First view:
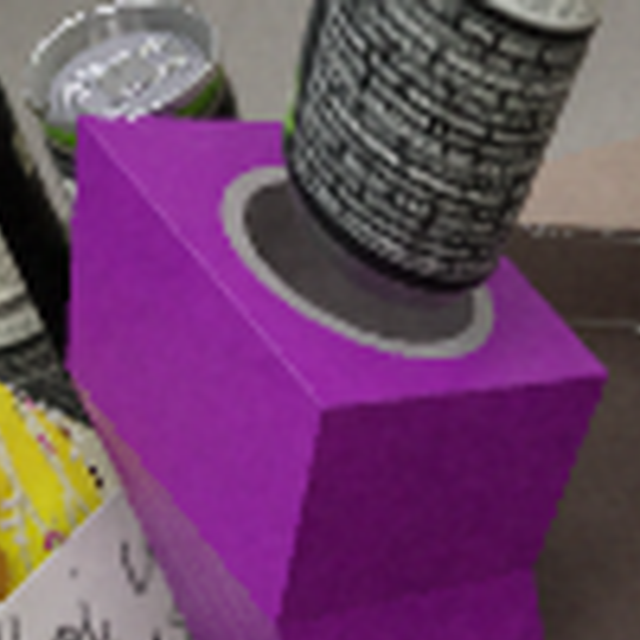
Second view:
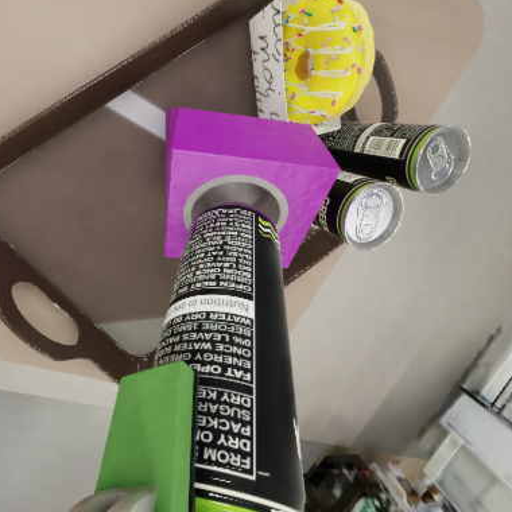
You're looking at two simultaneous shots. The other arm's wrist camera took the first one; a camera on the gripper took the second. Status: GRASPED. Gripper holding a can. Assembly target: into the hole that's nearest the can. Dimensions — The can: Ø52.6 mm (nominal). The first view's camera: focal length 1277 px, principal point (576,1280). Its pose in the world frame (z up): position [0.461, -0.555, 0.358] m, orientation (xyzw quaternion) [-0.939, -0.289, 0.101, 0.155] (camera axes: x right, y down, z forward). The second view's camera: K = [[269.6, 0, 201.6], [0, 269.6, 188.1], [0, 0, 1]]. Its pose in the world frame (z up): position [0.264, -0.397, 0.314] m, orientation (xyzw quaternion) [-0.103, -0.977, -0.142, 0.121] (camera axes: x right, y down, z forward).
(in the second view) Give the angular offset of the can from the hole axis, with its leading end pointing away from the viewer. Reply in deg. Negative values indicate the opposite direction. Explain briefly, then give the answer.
If it were straight, the can would be seen about 47° from end-on
It's seen about 45° from end-on
Its back end leans 47 - 45 = 2° toward the viewer, so its leading end points away from the viewer
So: 2

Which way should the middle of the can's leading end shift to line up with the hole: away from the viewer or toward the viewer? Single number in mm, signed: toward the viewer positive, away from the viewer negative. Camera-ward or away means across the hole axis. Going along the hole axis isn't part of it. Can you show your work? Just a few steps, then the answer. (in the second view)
The second view: leading end at (233,227), hole at (235,217)
The first view: leading end at (382,236), hole at (362,261)
Let g be the gap along the axis, d the offset away from the second view's camera, and s the offset to the right in the second view
s ≈ -1.6 mm
In the second view it looks 6.3 mm out along the axis: 0.7 g + 0.71 d = 6.3
In the first view it looks 6.0 mm out along the axis: 0.9 g + 0.38 d + 0.22 s = 6.0
Solving: g = 5.7 mm, d = 3.3 mm
So: 3.3

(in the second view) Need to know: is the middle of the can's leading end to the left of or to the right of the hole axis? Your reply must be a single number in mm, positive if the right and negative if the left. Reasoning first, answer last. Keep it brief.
Leading end at (233,227), hole at (235,217)
Gap along the axis ≈ 5.8 mm
Pushed straight in, it lands at (232,220)
Its miss has a component of 2.6 px to the left
Scale that way ≈ 1.6 px/mm
Offset = 2.6 / 1.6 = 1.6 mm
So: -1.6

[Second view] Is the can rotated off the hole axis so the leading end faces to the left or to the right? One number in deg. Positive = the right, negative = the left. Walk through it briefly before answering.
Leading end at (233,227)
50 mm back along its center line: (227,303)
If it were straight, that would be at (241,305)
The difference has a component of 13.5 px to the left
At about 2.13 px/mm, that's 13.5 / 2.13 = 6.3 mm
Its back end leans asin(6.3 / 50) = 7° that way, so its leading end points to the right
So: 7
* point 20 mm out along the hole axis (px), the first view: (384,164)
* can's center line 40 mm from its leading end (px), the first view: (443,44)
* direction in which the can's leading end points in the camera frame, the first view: [-0.45, 0.30, 0.84]
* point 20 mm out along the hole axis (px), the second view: (237,241)
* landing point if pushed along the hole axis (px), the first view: (376,262)
